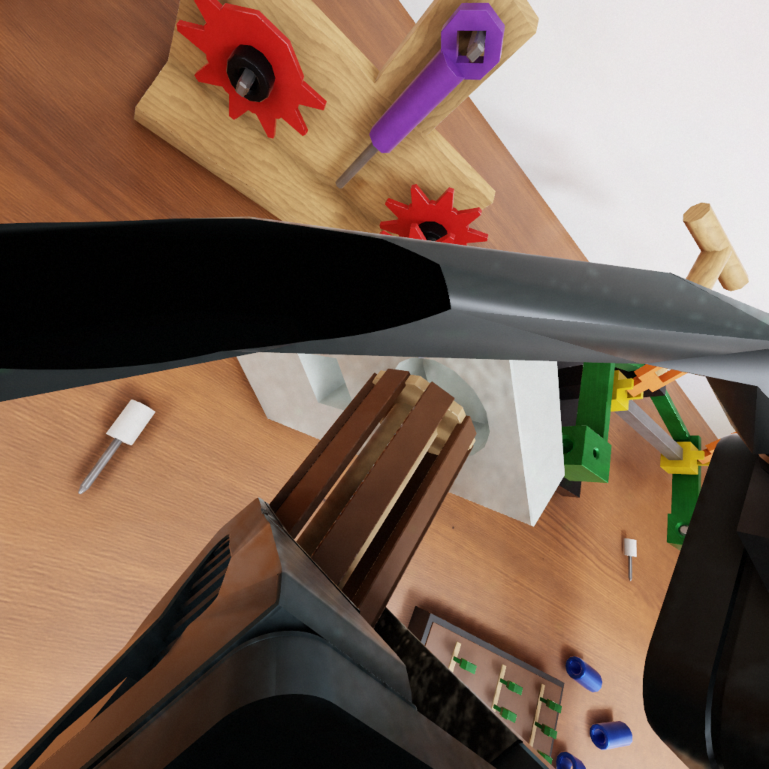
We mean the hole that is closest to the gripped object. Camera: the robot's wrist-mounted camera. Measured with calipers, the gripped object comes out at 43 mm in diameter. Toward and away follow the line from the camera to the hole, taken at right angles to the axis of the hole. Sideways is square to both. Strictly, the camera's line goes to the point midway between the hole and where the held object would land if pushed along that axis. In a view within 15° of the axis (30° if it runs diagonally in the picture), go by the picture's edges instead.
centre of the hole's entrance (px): (436, 409)
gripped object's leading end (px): (419, 413)
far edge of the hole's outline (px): (412, 431)
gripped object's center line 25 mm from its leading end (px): (382, 468)
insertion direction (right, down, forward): [0.64, -0.52, 0.56]
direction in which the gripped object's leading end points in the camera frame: [0.53, -0.69, 0.49]
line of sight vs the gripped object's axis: 61 degrees
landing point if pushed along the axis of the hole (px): (435, 398)
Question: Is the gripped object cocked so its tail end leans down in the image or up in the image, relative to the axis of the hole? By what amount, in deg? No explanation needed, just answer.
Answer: 11 degrees down
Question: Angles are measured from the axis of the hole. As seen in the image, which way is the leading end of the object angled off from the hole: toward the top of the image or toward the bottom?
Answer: top
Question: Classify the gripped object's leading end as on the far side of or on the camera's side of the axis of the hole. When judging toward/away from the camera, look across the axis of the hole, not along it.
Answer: camera's side
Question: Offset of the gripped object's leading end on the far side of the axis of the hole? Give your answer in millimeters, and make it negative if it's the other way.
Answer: -4
